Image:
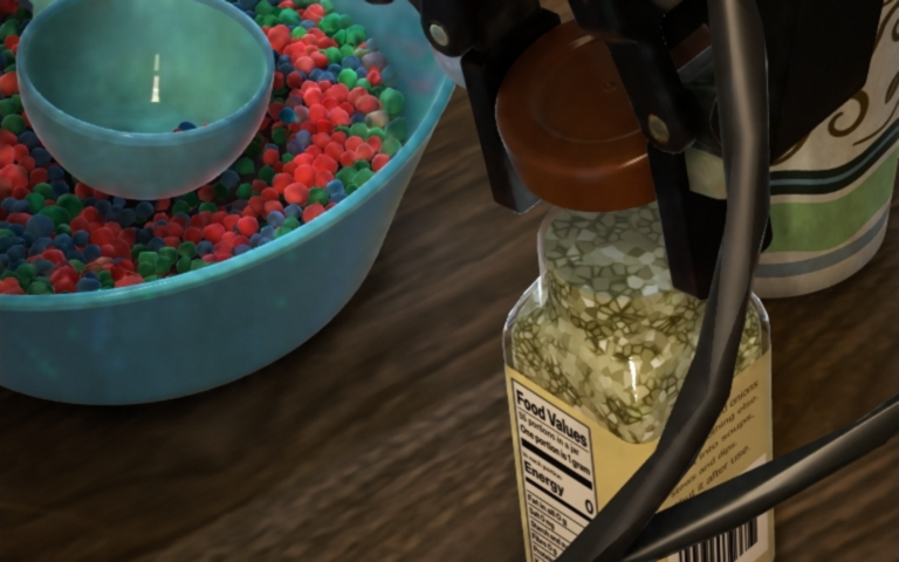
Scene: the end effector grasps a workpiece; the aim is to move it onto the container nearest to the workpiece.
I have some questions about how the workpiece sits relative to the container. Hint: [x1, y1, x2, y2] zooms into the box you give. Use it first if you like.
[409, 0, 899, 490]
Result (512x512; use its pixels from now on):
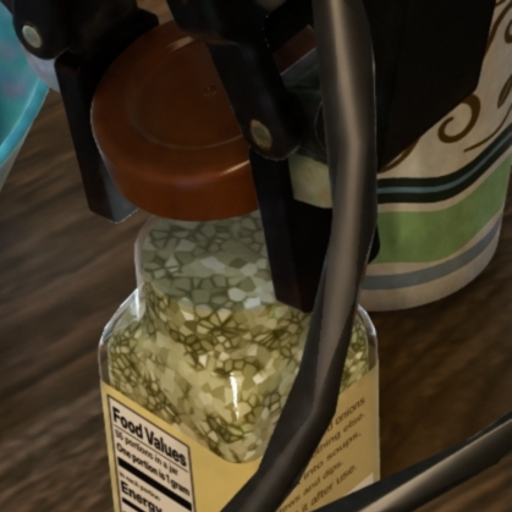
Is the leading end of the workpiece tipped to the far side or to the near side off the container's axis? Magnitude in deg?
far side, 5 degrees
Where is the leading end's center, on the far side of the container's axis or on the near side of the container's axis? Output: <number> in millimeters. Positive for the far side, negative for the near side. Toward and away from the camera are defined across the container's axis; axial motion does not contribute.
-1.2
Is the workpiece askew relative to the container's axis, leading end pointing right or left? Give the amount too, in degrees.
right, 11 degrees
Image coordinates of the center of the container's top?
(231, 246)
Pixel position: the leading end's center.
(224, 131)
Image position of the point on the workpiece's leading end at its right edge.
(345, 104)
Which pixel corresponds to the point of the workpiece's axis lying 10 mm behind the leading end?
(210, 93)
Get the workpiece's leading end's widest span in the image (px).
247 px
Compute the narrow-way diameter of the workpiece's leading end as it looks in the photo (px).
168 px
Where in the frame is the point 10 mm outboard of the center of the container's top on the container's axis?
(228, 206)
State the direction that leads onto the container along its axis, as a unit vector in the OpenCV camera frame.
[0.10, 0.73, 0.67]
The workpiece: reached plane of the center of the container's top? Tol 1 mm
no
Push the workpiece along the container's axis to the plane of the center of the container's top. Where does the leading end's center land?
(232, 250)
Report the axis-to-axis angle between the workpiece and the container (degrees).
13 degrees
